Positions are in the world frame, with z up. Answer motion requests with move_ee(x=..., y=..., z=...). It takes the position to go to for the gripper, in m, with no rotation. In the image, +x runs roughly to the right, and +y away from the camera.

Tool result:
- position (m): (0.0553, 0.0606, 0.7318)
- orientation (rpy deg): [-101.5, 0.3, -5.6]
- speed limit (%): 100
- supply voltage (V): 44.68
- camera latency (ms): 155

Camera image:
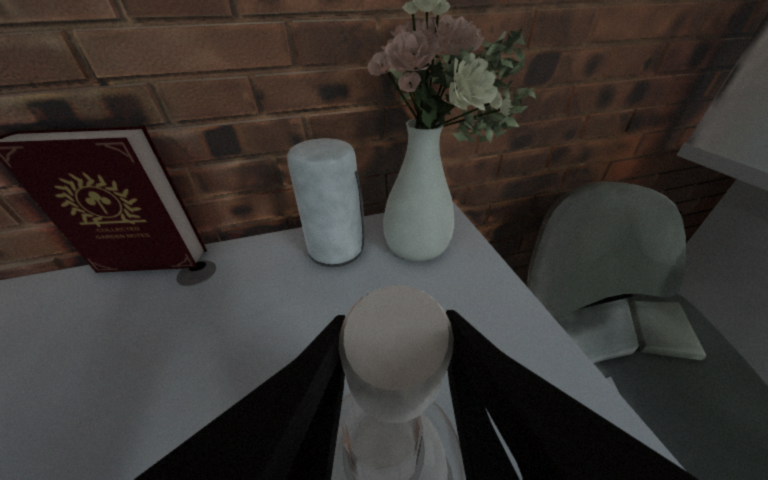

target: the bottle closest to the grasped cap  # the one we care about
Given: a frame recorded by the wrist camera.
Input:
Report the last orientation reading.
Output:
[-101.5, 0.3, -5.6]
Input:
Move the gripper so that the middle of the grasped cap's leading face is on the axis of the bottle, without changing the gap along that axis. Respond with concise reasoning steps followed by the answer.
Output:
Now at (0.0553, 0.0606, 0.7318)
Move by (-0.0064, -0.0108, 0.0000)
x: 0.0553 - 0.0064 = 0.0489
y: 0.0606 - 0.0108 = 0.0498
z: 0.7318 + 0.0000 = 0.7318
Answer: move_ee(x=0.0489, y=0.0498, z=0.7318)
